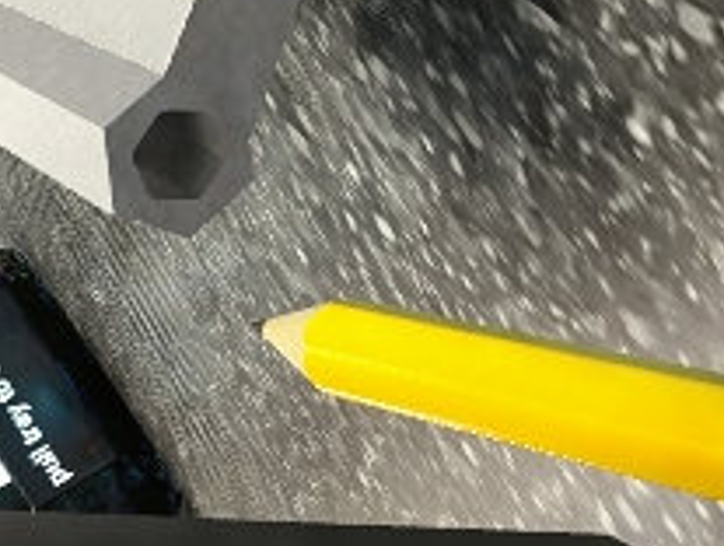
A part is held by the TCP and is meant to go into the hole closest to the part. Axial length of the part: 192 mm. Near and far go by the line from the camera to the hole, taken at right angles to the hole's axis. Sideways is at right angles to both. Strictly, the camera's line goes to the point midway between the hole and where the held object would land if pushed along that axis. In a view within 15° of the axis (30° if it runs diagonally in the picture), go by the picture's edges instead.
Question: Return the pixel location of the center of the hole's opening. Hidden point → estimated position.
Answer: (180, 155)

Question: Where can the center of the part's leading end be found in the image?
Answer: (252, 324)

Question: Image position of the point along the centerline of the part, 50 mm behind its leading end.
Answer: (646, 418)

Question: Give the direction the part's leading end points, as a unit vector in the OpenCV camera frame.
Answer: [-0.61, 0.07, 0.79]

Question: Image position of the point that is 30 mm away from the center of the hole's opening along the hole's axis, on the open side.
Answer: (315, 225)

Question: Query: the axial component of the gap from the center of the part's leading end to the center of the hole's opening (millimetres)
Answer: 25.0 mm

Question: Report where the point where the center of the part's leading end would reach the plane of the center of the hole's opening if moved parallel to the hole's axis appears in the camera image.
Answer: (145, 255)

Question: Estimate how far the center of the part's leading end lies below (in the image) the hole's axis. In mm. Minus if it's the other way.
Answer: 9.0

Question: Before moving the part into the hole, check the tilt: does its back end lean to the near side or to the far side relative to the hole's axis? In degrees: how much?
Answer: Far side, 2°

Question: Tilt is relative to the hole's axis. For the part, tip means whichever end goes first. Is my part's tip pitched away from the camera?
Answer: No.

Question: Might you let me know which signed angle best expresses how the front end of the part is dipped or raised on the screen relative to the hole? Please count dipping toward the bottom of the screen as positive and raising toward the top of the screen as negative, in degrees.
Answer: +9°
